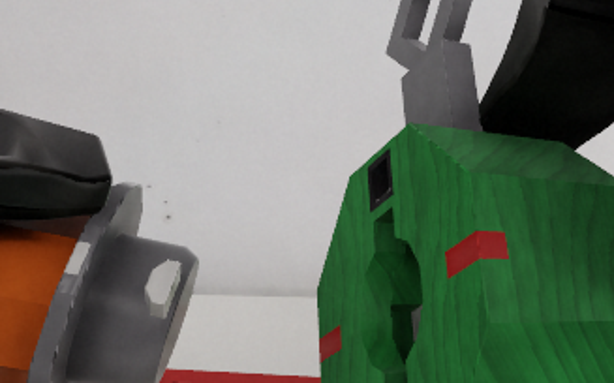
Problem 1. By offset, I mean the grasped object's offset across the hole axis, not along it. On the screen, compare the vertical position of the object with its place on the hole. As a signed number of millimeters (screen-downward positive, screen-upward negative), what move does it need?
-2.3 mm
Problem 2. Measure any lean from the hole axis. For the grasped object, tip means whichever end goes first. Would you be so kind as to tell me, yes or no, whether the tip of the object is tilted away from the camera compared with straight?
No
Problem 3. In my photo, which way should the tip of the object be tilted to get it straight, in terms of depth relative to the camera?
Away from the camera
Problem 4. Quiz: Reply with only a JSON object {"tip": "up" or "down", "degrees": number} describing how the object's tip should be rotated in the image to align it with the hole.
{"tip": "up", "degrees": 12}
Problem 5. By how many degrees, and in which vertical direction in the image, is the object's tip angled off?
12° down
